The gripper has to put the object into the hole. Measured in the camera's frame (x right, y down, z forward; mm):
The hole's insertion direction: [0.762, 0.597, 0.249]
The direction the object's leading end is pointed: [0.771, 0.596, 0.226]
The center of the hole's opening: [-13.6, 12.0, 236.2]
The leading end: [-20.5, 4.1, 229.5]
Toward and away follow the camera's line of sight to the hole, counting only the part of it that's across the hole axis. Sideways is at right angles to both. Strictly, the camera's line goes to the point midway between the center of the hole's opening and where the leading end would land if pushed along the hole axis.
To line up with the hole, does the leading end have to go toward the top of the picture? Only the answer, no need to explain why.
No
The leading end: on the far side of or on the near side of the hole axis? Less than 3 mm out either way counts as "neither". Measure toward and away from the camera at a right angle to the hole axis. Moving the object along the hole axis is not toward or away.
Near side
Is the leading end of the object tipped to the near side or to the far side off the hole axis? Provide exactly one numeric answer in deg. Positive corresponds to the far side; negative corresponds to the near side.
-1
